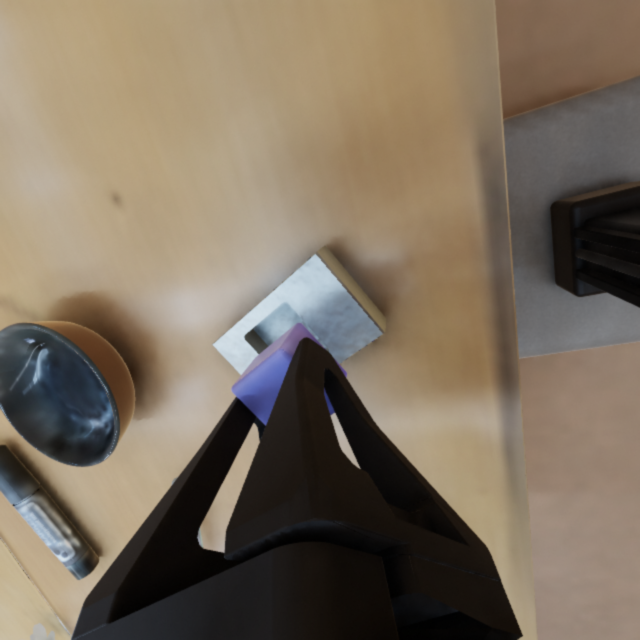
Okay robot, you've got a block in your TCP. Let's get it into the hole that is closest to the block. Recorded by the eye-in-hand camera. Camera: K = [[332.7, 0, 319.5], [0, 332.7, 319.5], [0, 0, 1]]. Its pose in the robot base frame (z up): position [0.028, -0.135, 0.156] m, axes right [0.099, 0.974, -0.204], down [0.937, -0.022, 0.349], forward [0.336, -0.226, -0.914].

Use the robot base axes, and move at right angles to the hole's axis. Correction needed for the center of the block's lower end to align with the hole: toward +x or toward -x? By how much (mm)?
-x, 2.6 mm

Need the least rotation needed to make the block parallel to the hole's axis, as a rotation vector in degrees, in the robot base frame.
[1, 0, 0]

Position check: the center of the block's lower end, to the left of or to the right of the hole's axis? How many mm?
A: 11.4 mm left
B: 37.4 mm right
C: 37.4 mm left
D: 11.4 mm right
D

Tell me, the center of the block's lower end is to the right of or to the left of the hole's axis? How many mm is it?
right, 11.4 mm

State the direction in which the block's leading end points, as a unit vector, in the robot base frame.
[0.00, -0.02, -1.00]

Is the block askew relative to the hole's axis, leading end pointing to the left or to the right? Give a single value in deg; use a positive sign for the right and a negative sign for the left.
-1

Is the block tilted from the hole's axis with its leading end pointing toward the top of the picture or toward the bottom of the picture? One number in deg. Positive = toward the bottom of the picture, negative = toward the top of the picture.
0

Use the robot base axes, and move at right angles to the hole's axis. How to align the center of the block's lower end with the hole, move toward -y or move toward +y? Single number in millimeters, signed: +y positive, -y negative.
-11.2

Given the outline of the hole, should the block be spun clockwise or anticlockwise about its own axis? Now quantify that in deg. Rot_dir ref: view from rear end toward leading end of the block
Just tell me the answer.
clockwise, 1°

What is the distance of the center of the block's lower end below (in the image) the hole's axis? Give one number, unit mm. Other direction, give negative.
+1.4

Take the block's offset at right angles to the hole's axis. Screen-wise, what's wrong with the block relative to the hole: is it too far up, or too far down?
It's too far down on the screen.
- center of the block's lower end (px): x=300, y=365
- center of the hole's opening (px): x=285, y=344
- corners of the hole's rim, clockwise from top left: x=242, y=336, x=285, y=300, x=331, y=352, x=286, y=384
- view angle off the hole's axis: 31°
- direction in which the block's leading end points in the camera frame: [0.19, -0.35, 0.92]
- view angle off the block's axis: 32°
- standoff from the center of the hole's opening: 15.8 mm
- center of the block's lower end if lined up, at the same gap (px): x=274, y=359
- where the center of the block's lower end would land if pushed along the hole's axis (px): x=309, y=349
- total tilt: 1°
